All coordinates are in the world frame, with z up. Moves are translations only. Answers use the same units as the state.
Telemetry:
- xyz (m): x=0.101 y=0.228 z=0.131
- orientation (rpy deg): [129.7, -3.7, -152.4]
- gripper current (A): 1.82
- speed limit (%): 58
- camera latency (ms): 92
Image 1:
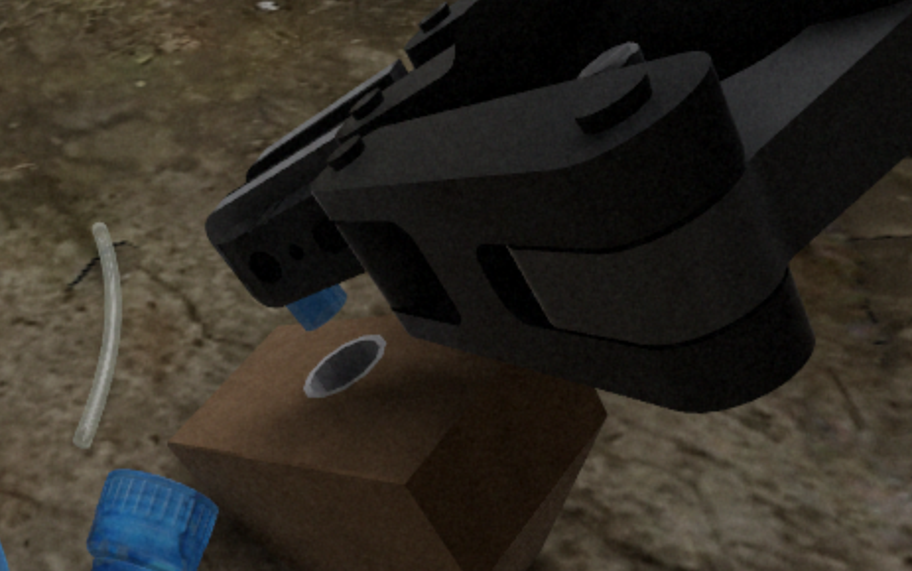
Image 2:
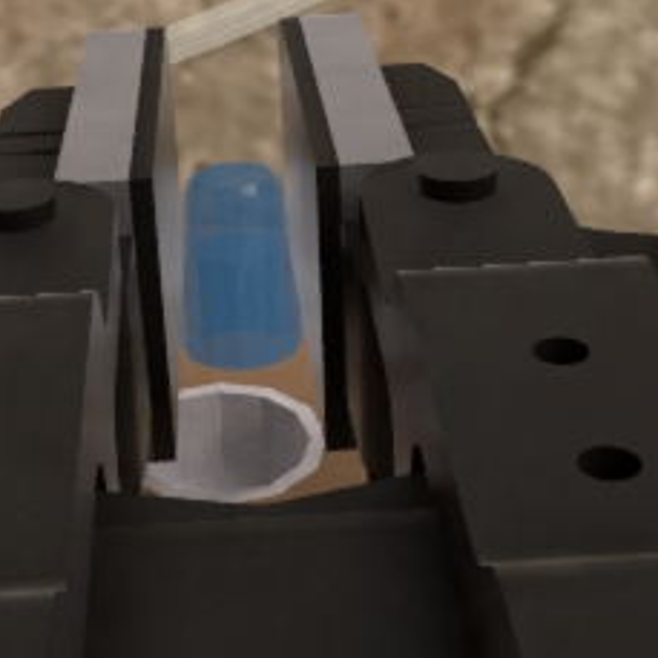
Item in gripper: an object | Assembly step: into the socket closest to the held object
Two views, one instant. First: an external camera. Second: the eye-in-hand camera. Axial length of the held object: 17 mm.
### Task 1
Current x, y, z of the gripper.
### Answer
x=0.101 y=0.228 z=0.131
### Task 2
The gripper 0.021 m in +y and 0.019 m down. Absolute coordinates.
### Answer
x=0.101 y=0.249 z=0.112
